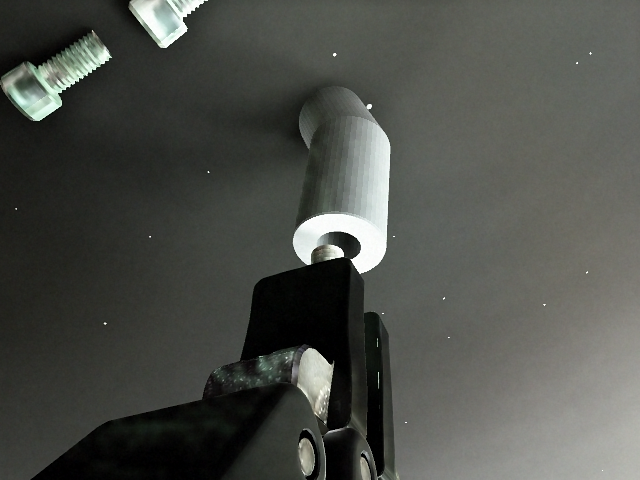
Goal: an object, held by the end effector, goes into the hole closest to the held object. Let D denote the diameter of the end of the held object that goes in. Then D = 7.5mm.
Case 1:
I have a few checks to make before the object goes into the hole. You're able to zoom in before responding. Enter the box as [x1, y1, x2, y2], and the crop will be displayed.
[270, 160, 390, 280]
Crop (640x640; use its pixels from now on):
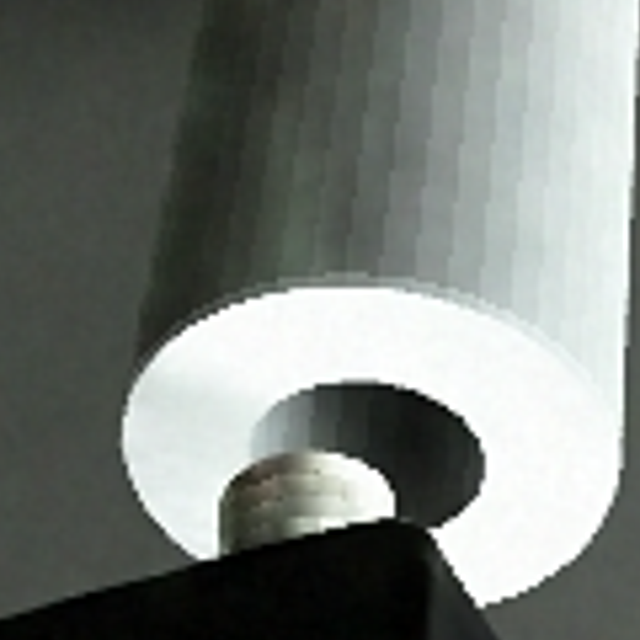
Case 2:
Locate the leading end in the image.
(306, 512)
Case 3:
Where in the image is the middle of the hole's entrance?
(367, 461)
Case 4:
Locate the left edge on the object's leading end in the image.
(217, 508)
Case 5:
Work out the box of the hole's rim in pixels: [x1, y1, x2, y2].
[247, 379, 486, 539]
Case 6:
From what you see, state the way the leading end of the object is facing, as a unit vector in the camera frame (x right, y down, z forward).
[0.00, -0.72, 0.70]
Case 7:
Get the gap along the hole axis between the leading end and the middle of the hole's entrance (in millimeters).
5.0 mm
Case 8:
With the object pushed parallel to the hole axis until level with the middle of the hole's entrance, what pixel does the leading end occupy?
(317, 425)
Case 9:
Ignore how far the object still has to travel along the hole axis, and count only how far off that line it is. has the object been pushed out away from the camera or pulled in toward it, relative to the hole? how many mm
pulled in toward the camera, 2.0 mm
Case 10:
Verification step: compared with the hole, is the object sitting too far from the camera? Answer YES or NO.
NO
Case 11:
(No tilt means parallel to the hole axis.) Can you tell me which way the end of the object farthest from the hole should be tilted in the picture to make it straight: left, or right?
Left
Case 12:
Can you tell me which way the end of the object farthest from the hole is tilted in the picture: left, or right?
Right
